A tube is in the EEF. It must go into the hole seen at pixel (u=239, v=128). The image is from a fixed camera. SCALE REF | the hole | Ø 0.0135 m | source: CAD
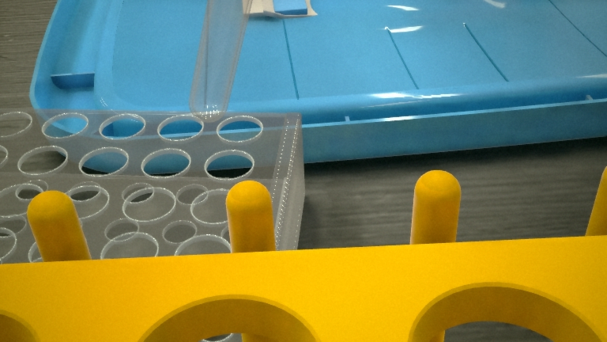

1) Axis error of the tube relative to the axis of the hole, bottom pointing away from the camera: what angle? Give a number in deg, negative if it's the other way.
3
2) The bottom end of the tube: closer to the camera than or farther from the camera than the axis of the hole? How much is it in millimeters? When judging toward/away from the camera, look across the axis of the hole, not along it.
closer, 1.5 mm
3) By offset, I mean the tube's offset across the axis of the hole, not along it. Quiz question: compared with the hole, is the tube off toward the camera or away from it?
Toward it
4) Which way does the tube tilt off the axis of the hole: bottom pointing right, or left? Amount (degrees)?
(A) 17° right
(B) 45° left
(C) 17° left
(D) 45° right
C
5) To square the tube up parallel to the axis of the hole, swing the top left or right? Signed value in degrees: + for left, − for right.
17
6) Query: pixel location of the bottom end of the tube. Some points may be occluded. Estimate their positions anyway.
(205, 118)
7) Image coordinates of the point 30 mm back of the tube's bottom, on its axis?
(223, 31)
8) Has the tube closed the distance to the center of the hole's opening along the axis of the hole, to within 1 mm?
no
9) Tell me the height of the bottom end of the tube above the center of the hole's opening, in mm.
5.9 mm
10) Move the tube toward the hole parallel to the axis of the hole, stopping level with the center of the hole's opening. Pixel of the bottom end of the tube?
(207, 134)
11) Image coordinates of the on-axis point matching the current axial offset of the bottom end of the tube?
(237, 112)
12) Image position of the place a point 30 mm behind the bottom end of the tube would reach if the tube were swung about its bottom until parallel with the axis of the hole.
(191, 28)
